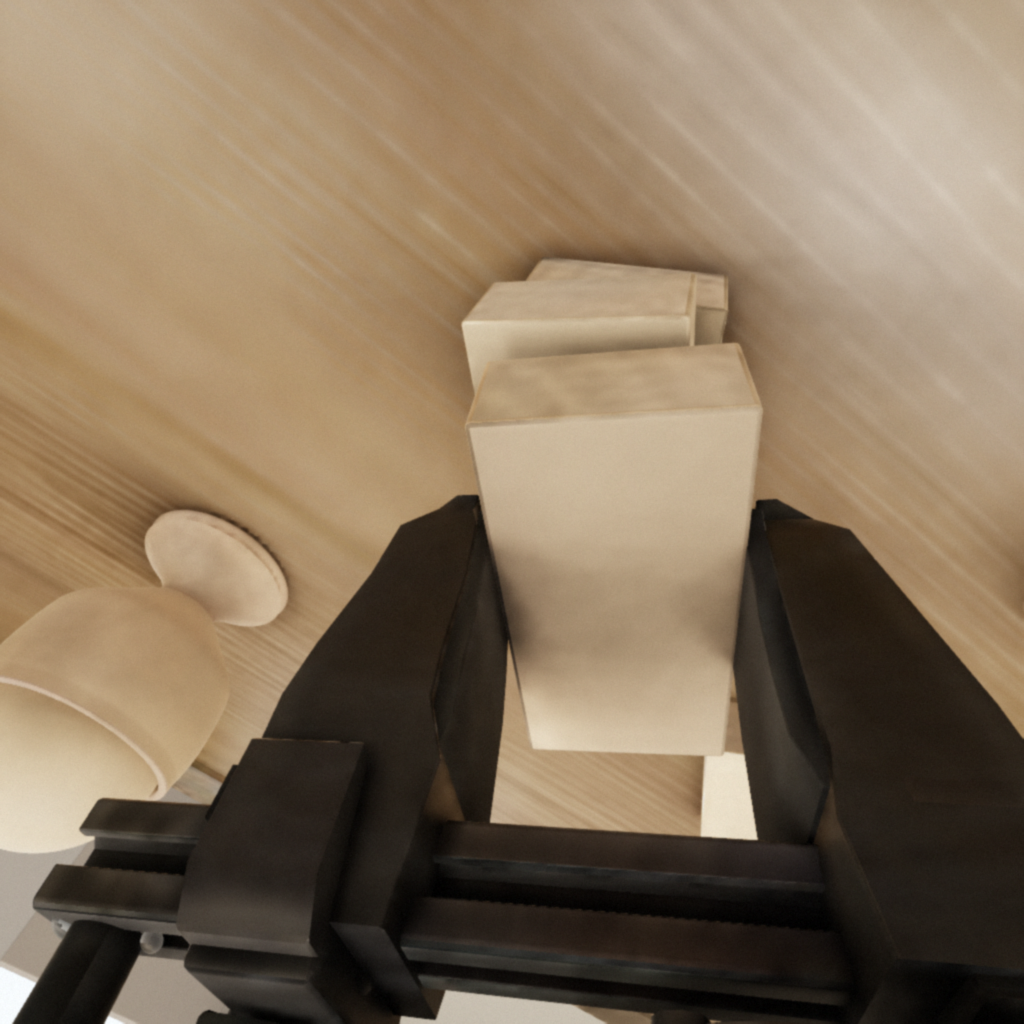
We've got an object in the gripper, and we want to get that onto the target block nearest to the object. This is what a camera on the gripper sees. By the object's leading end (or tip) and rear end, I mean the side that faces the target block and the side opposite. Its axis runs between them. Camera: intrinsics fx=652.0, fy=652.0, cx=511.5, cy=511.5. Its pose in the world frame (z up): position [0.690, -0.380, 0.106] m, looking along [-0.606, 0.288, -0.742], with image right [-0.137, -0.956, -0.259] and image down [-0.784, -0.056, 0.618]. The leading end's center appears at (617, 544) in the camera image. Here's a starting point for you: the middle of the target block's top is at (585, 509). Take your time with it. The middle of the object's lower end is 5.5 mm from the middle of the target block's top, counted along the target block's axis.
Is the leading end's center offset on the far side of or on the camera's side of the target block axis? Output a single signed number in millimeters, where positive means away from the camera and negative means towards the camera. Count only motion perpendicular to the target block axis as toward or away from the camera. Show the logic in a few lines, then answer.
Leading end at (617, 544), target block at (585, 509)
Gap along the axis ≈ 5.5 mm
Pushed straight on, it lands at (622, 520)
Its miss has a component of 2.1 px away from the camera
Scale that way ≈ 5.06 px/mm
Offset = 2.1 / 5.06 = 0.4 mm
Final answer: 0.4

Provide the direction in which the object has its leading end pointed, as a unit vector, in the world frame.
[-0.01, 0.14, -0.99]

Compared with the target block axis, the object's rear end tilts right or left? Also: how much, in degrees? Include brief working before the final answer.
Leading end at (617, 544)
10 mm back along its center line: (617, 593)
If it were straight, that would be at (607, 593)
The difference has a component of 10.3 px right
At about 7.6 px/mm, that's 10.3 / 7.6 = 1.4 mm
Its rear end leans asin(1.4 / 10) = 8° that way, so its leading end points left
Final answer: right, 8 degrees

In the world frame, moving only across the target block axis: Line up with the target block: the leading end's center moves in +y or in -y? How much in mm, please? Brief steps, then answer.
Move right ≈ -5.8 mm, along [-0.24, -0.97, 0.00]
Move away from the camera ≈ -0.4 mm, along [-0.97, 0.24, 0.00]
y: -5.8 × -0.97 + -0.4 × 0.24 = 5.5 mm
Final answer: +y, 5.5 mm

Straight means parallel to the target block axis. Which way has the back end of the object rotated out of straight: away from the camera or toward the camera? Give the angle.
Toward the camera, 2°

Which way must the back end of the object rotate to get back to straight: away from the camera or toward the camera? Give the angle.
Away from the camera, 2°

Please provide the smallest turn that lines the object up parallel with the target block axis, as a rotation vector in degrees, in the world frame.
[-8, 0, 0]

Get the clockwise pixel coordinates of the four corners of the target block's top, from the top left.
(457, 320), (692, 313), (681, 651), (518, 632)

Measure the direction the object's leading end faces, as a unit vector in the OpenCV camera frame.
[0.12, -0.61, 0.78]
